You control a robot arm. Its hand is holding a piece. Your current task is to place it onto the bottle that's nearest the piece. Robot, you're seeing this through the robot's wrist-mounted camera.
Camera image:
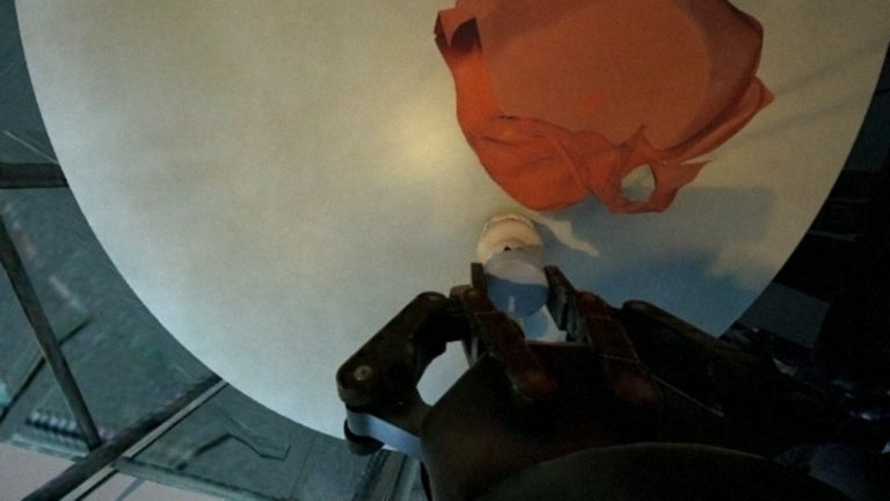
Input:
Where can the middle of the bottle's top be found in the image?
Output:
(510, 264)

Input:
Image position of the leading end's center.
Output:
(512, 278)

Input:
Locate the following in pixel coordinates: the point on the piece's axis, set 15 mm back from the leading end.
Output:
(513, 291)

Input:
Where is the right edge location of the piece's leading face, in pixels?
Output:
(544, 275)

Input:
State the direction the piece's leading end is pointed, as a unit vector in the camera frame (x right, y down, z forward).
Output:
[0.16, -0.41, 0.90]

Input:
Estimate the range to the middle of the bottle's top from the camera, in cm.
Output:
21.0 cm

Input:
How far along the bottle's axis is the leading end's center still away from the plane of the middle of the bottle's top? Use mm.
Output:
Can't tell exactly from this far: about 29 to 51 mm. A closer look would help.

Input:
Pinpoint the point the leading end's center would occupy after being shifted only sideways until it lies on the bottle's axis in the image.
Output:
(512, 281)

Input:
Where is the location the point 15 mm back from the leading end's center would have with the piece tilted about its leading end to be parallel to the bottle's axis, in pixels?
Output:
(513, 287)

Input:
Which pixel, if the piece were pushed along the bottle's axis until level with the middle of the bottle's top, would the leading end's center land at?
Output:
(510, 261)

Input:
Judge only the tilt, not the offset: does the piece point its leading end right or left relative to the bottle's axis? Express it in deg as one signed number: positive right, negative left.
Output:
-1

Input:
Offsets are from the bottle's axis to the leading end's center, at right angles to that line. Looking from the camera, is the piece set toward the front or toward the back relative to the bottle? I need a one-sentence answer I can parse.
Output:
It is set toward the front.

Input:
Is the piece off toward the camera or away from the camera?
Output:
toward the camera

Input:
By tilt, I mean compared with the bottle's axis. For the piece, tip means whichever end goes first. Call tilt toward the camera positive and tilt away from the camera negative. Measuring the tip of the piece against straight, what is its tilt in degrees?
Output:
+8°
